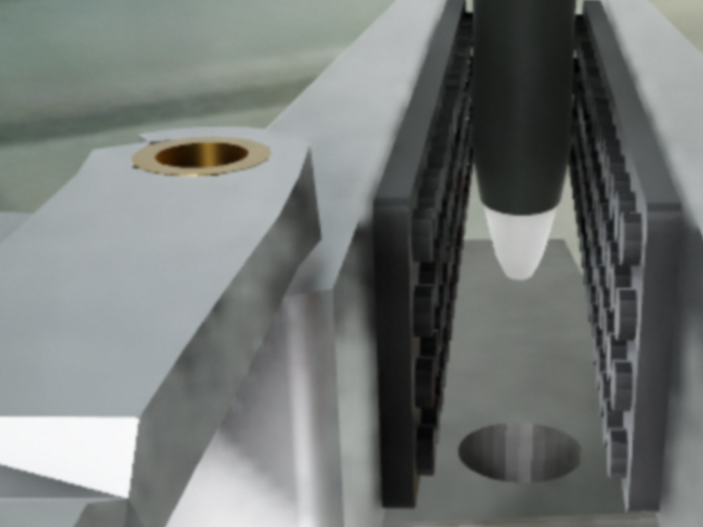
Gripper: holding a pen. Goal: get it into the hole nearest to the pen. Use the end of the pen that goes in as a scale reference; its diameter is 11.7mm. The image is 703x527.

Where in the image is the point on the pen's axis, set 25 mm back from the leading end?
(522, 76)
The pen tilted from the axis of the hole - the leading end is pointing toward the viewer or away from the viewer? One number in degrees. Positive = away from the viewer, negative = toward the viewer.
8.7
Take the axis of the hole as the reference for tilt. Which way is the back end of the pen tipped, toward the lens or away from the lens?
Toward the lens
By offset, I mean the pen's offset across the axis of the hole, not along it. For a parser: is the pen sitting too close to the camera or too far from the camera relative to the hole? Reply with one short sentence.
It is too close to the camera.
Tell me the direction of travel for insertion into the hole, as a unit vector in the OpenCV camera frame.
[-0.03, 0.94, 0.35]
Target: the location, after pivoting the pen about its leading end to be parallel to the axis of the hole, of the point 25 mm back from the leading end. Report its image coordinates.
(525, 67)
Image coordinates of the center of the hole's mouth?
(520, 451)
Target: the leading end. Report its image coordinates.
(518, 274)
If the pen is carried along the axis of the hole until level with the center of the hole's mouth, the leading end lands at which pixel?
(512, 457)
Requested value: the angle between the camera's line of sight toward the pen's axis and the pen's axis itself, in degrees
61.7 degrees
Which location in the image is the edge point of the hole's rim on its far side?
(521, 422)
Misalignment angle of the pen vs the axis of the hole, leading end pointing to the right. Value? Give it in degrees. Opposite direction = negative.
0.7
